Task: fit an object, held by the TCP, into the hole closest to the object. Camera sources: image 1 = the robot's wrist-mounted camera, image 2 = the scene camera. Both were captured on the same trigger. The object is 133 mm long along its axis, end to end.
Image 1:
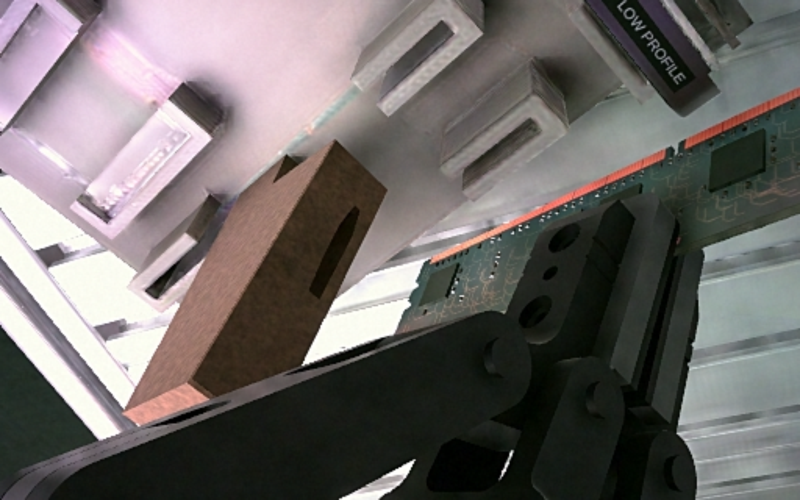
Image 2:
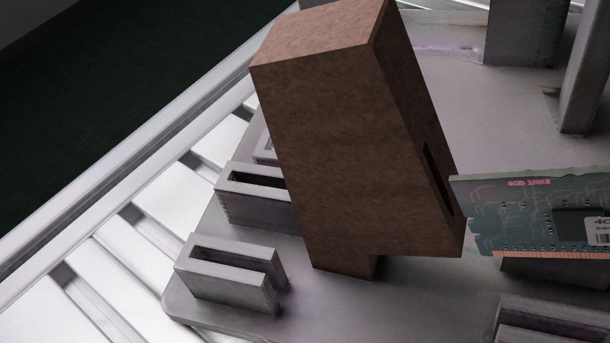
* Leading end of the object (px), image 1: x=407, y=306
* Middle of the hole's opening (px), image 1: x=336, y=248
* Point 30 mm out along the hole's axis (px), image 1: x=415, y=203
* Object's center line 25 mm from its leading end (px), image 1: x=481, y=276
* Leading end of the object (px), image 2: x=466, y=218
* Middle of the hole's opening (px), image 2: x=439, y=182
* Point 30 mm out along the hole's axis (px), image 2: x=557, y=178
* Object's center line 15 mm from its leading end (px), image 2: x=534, y=217
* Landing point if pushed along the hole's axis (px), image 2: x=418, y=218
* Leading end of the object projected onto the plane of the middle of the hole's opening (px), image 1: x=376, y=320
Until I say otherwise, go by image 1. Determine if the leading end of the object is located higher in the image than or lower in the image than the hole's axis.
Lower
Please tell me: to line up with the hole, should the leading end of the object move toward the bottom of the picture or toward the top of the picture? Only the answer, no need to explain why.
Up
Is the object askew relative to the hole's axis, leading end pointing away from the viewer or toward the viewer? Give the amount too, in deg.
Away, 1°
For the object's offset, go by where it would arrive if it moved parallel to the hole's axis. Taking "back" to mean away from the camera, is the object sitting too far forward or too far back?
too far back
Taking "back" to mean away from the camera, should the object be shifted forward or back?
forward
